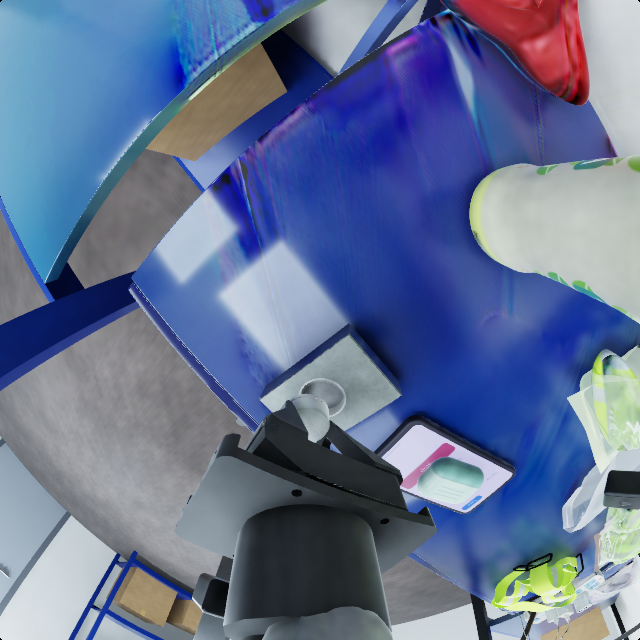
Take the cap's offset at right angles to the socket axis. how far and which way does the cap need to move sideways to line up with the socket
9.0 mm right
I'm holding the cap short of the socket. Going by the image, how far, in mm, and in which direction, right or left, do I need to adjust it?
9.0 mm, right
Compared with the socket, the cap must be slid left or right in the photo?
Right
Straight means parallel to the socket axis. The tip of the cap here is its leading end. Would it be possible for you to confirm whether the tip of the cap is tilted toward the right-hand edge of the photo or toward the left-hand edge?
It is tilted toward the left-hand edge.
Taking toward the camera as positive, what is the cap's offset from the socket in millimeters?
-6.4 mm
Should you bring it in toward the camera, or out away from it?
In toward the camera
